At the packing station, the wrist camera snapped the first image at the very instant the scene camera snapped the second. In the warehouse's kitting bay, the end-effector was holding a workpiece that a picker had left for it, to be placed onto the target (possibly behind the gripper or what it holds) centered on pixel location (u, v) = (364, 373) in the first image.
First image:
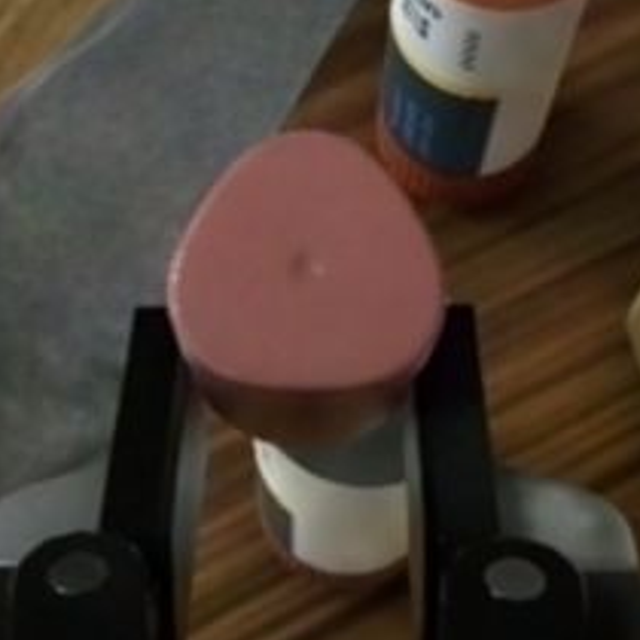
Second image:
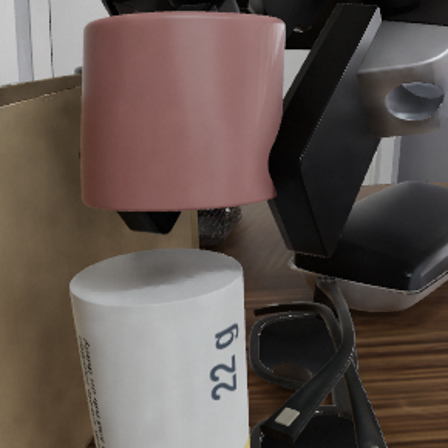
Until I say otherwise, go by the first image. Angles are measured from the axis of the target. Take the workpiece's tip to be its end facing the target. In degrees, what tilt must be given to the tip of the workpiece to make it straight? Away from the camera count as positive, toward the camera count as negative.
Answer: -3.4°
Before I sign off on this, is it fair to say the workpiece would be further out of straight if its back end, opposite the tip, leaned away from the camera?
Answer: No
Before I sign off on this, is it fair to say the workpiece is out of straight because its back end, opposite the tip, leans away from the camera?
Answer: No
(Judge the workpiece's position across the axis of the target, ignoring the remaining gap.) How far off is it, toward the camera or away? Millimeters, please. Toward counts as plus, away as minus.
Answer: -1.3 mm
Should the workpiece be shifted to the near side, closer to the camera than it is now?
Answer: Yes
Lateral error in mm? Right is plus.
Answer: -7.3 mm
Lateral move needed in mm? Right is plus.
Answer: 7.3 mm
